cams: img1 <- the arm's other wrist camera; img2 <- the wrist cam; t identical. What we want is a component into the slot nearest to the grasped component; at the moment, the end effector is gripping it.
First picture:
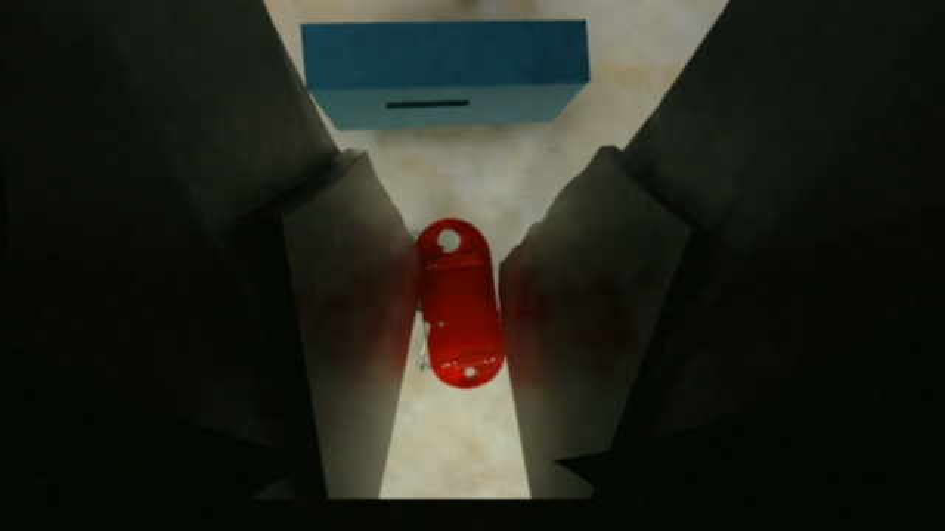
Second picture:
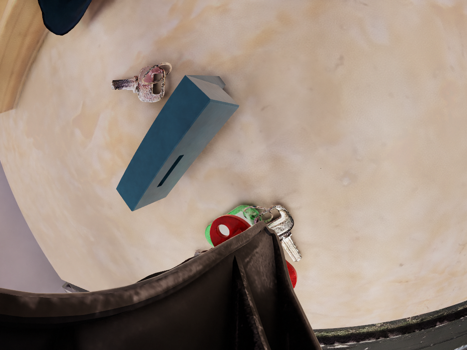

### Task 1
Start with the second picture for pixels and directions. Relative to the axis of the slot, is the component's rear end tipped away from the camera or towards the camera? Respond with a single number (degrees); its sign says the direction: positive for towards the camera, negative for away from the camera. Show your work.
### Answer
If it were straight, the component would be seen about 87° from end-on
It's seen about 83° from end-on
Its rear end leans 87 - 83 = 4° towards the camera, so its leading end points away from the camera
So: 4

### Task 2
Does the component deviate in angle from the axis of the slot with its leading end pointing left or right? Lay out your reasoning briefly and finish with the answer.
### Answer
Leading end at [214, 220]
10 mm back along its center line: [229, 235]
If it were straight, that would be at [228, 236]
The difference has a component of 1.1 px right
At about 2.17 px/mm, that's 1.1 / 2.17 = 0.5 mm
Its rear end leans asin(0.5 / 10) = 3° that way, so its leading end points left
So: Left

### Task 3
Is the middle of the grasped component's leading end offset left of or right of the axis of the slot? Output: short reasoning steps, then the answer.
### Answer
Leading end at [214, 220], slot at [169, 171]
Gap along the axis ≈ 32.8 mm
Pushed straight in, it lands at [170, 168]
Its miss has a component of 2.4 px right
Scale that way ≈ 2.02 px/mm
Offset = 2.4 / 2.02 = 1.2 mm
So: Right

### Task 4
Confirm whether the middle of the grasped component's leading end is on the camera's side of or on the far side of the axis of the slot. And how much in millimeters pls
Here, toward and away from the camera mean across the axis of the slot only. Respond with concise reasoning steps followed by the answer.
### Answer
The second picture: leading end at [214, 220], slot at [169, 171]
The first picture: leading end at [445, 218], slot at [427, 104]
Let g be the gap along the axis, d the offset away from the second picture's camera, and s the offset to the right in the second picture
s ≈ 1.2 mm
In the second picture it looks 30.1 mm out along the axis: 0.94 g + 0.33 d = 30.1
In the first picture it looks 2.4 mm across the axis (right is positive): -0.61 d + 0.79 s = 2.4
Solving: g = 32.9 mm, d = -2.4 mm
So: 2.4 mm to the camera's side
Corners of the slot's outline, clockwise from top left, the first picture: [384, 102], [469, 100], [468, 105], [386, 108]
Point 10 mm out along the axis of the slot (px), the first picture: [430, 139]
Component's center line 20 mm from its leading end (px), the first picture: [456, 287]
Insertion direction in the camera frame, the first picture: [-0.08, -1.00, -0.03]
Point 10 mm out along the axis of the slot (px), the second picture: [182, 186]
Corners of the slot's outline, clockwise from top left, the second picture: [179, 155], [184, 154], [161, 185], [156, 187]
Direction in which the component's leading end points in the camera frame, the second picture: [-0.71, -0.68, 0.19]
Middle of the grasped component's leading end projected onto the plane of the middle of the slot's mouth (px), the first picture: [436, 102]

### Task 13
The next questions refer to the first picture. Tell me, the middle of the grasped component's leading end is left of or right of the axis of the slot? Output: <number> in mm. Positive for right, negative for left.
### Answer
2.4
